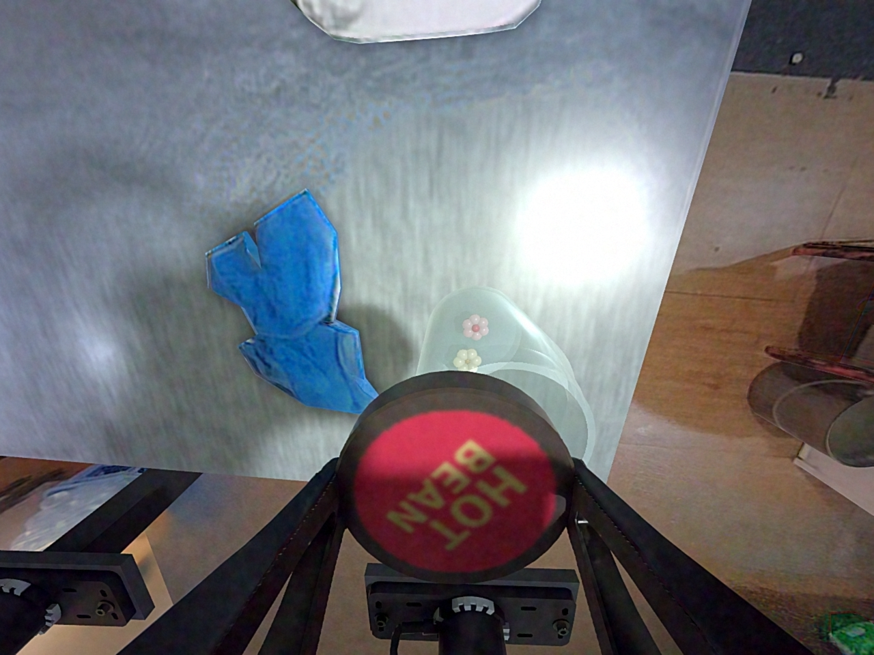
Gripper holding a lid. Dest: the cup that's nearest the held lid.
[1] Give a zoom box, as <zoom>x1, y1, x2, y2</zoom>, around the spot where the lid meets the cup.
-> <zoom>210, 90, 700, 580</zoom>
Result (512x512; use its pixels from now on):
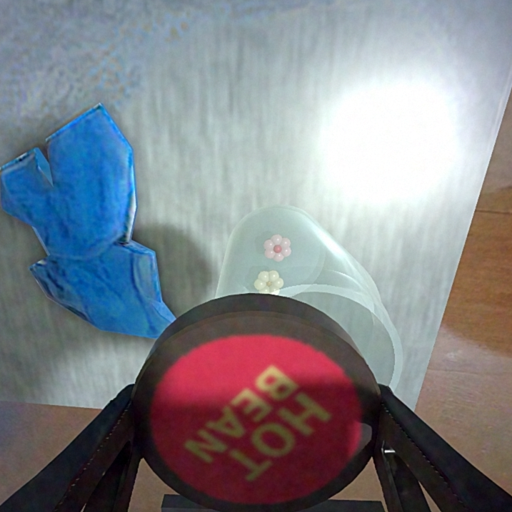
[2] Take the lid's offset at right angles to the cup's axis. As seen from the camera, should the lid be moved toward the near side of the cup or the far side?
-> near
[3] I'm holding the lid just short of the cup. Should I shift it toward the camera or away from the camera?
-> I should shift it toward the camera.
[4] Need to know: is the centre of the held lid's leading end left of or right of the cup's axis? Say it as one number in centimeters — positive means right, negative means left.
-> -1.86
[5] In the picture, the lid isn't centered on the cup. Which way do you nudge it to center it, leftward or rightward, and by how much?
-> Rightward, 18.6 mm
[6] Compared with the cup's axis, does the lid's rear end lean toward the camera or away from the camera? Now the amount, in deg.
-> 1° toward
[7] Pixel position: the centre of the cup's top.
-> [308, 368]
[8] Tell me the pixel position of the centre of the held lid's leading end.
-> [253, 396]
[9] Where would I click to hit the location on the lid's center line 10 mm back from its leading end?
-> [254, 422]
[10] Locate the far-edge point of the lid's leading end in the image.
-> [268, 480]
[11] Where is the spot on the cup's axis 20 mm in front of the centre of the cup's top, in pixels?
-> [322, 418]
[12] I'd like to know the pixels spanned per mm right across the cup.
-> 3.1
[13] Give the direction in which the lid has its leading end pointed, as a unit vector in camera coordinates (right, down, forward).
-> [0.03, -0.28, 0.96]
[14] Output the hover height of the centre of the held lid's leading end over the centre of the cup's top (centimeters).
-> 0.60
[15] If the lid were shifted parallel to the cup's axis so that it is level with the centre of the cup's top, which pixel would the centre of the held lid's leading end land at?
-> [253, 383]
